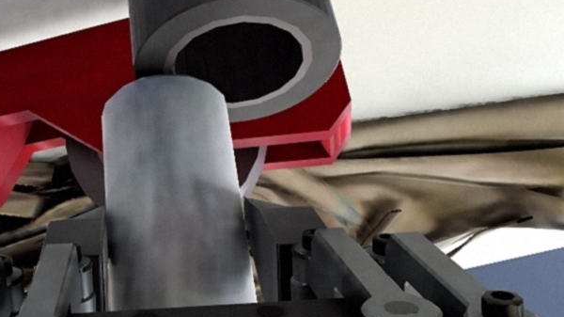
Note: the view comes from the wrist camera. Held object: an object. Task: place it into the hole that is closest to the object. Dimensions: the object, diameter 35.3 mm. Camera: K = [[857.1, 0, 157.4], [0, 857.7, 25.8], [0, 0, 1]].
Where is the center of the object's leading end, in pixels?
(163, 105)
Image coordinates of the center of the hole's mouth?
(238, 64)
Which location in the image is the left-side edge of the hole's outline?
(172, 74)
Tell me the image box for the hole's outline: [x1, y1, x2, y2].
[172, 21, 303, 103]
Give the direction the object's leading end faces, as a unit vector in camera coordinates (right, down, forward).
[-0.08, -0.78, 0.62]
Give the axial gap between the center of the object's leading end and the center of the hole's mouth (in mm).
2 mm
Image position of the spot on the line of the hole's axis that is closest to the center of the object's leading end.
(239, 71)
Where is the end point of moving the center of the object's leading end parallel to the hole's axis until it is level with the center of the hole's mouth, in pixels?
(163, 99)
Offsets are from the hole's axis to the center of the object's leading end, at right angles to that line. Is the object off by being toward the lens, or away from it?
Away from the lens, 11 mm.
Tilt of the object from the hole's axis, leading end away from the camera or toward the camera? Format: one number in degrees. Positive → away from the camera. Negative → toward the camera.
-1
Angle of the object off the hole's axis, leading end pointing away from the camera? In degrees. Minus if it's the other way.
-1
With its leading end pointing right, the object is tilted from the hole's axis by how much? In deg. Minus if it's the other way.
0
